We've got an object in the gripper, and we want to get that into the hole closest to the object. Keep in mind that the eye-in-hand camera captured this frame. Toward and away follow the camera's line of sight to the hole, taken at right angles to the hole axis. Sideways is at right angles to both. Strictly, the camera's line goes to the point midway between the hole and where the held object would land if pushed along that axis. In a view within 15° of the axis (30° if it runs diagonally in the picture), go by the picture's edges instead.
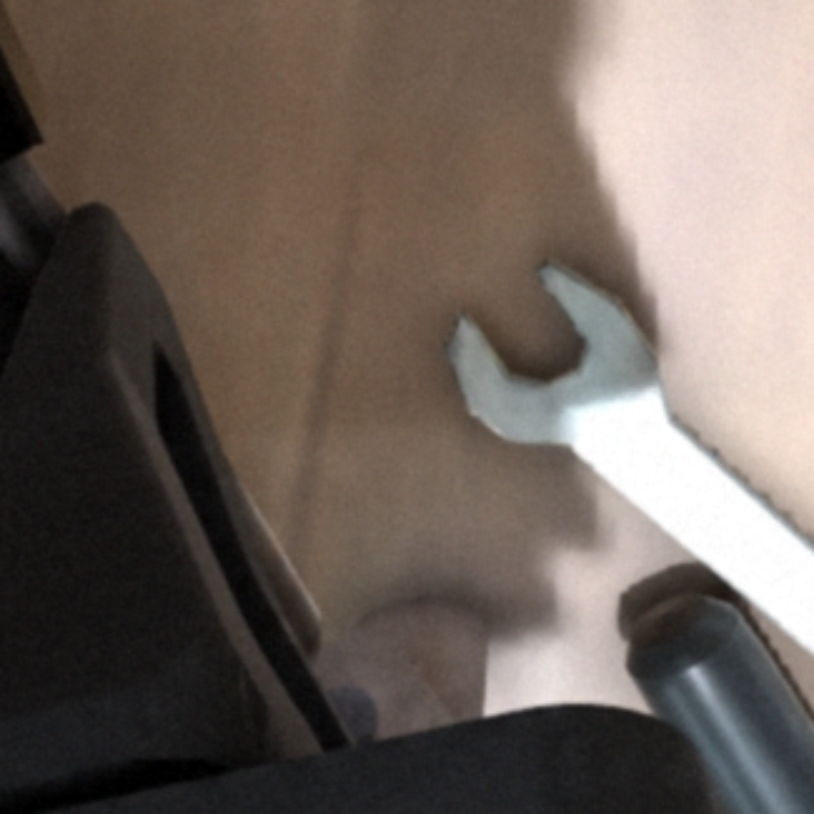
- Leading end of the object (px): (310, 654)
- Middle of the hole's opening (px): (342, 721)
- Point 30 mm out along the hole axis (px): (242, 587)
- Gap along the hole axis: 17 mm
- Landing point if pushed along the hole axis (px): (363, 727)
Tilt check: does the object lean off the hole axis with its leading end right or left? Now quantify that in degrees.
Left, 1 degree
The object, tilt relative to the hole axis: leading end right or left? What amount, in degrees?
Left, 1 degree
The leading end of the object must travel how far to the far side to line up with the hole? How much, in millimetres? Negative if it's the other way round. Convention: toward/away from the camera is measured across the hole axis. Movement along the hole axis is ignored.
+2
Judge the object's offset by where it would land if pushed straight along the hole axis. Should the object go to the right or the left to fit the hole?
It should go to the left.
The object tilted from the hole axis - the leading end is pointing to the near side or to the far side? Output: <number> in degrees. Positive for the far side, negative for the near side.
-1
